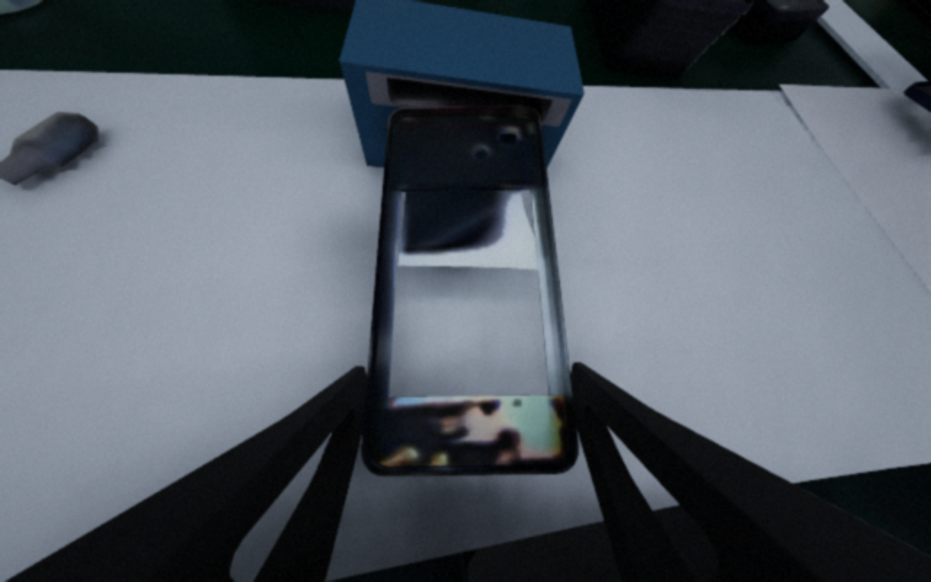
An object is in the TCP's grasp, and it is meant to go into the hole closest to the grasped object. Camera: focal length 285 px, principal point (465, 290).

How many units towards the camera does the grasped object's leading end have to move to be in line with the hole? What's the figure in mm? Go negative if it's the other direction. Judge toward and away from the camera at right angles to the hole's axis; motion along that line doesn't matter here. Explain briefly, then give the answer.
Leading end at (464, 111), hole at (470, 101)
Gap along the axis ≈ 2.2 mm
Pushed straight in, it lands at (464, 108)
Its miss has a component of 7.2 px further from the camera
Scale that way ≈ 1.88 px/mm
Offset = 7.2 / 1.88 = 3.8 mm
=> 3.8
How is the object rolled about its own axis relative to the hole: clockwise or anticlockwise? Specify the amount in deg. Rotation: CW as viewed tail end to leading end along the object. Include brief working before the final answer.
Across its leading end, its midline runs from (398, 112) to (529, 110)
Matched to the hole, that would run from (397, 104) to (527, 117)
So it's rolled about 7° anticlockwise
=> anticlockwise, 7°
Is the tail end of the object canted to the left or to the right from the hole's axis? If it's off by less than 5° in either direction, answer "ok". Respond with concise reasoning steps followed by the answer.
Leading end at (464, 111)
50 mm back along its center line: (465, 193)
If it were straight, that would be at (462, 187)
The difference has a component of 3.3 px to the right
At about 2.15 px/mm, that's 3.3 / 2.15 = 1.5 mm
Its tail end leans asin(1.5 / 50) = 2° that way, so its leading end points to the left
=> ok
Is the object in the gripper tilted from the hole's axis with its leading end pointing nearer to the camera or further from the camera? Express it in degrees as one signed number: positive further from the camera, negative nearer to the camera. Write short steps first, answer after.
If it were straight, the object would be seen about 36° from end-on
It's seen about 41° from end-on
Its tail end leans 41 - 36 = 5° further from the camera, so its leading end points nearer to the camera
=> -5
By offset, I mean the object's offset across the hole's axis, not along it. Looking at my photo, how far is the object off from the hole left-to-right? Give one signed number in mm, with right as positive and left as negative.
-3.2 mm
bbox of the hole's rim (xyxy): [386, 77, 553, 122]
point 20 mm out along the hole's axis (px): (470, 129)
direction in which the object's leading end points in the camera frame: [-0.01, -0.96, 0.29]
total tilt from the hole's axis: 5°
